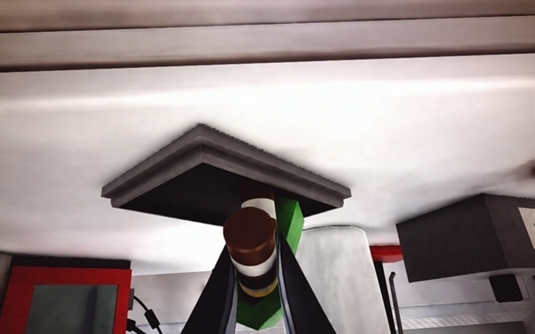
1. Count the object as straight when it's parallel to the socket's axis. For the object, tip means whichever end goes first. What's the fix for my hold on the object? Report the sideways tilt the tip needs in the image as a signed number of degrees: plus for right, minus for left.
7.0°

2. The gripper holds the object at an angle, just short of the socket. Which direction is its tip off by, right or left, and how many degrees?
Left, 7.0 degrees

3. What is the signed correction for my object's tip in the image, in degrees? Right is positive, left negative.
7.0°

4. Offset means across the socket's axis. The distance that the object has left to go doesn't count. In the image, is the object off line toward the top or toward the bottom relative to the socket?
Toward the top

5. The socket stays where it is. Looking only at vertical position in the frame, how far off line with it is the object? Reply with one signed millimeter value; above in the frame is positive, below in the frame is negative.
+1 mm

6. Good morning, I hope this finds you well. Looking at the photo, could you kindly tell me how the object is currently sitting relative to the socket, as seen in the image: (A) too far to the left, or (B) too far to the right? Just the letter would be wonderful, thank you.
B

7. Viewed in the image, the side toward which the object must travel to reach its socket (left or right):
Left

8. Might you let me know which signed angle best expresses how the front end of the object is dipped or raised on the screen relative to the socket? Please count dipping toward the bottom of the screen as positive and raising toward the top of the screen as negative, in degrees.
+15.0°
